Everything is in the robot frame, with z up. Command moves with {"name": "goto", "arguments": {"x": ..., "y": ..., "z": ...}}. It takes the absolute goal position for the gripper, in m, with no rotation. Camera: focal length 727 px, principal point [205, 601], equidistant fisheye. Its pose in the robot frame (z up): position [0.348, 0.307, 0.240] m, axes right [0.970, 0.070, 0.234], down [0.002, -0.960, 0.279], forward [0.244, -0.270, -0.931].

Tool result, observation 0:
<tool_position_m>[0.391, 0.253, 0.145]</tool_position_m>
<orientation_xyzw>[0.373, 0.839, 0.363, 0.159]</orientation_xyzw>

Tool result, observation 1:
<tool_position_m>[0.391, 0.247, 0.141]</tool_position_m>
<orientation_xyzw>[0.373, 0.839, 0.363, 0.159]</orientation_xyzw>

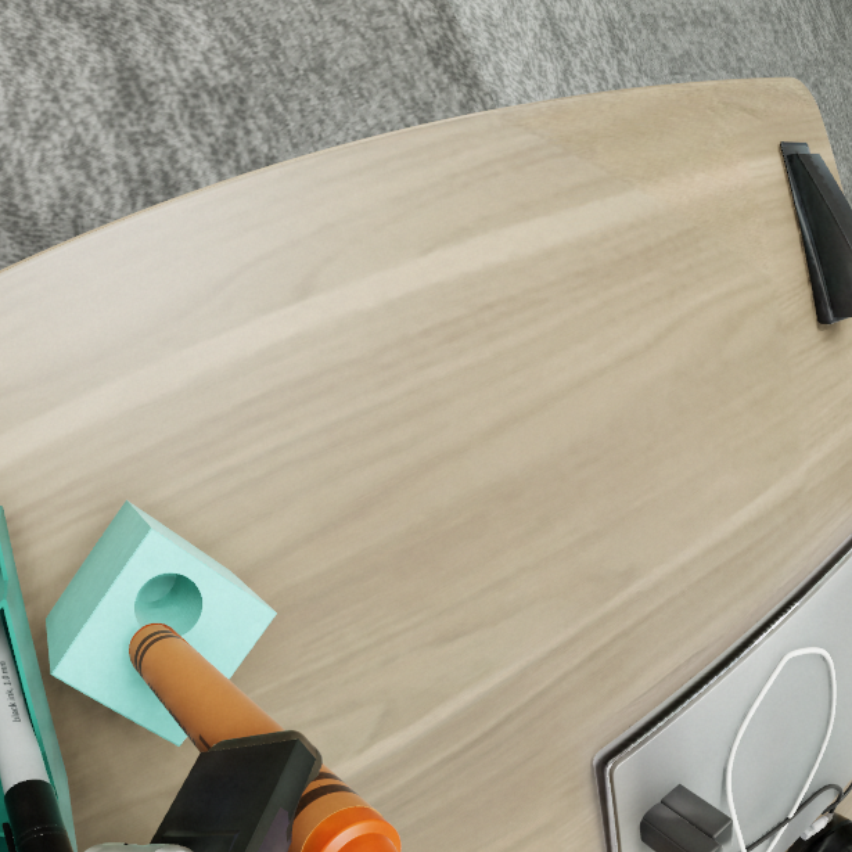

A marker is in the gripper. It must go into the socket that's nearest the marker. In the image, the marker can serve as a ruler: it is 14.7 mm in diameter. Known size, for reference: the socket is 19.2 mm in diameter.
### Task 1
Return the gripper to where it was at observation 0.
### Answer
{"name": "goto", "arguments": {"x": 0.391, "y": 0.253, "z": 0.145}}

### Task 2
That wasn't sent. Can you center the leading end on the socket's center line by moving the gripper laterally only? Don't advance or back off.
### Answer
{"name": "goto", "arguments": {"x": 0.396, "y": 0.256, "z": 0.141}}

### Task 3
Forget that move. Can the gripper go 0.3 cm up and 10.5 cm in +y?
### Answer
{"name": "goto", "arguments": {"x": 0.391, "y": 0.352, "z": 0.144}}
